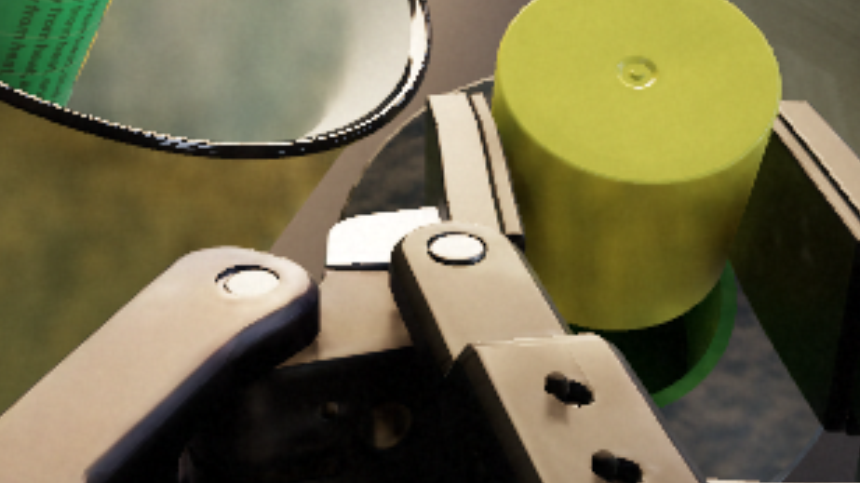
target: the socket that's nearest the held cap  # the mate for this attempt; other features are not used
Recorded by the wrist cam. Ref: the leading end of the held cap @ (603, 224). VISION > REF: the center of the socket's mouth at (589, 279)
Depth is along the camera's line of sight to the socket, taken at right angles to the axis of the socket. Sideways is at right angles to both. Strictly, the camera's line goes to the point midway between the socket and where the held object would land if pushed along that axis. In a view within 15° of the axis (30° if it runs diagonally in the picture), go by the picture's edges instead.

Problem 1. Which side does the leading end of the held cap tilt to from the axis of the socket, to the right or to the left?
right

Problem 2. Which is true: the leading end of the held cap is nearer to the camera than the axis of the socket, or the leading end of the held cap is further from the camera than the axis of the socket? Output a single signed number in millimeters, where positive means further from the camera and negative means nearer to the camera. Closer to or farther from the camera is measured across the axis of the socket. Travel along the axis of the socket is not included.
+2

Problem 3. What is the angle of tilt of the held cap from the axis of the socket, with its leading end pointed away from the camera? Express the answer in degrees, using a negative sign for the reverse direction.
-4

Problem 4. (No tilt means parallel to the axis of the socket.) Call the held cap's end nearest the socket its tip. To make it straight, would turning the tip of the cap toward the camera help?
No
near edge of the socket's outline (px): (542, 390)
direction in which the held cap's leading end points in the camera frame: [0.06, 0.58, 0.81]

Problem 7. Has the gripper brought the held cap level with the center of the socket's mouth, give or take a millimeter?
no
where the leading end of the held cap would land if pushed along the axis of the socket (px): (587, 263)
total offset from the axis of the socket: 2 mm
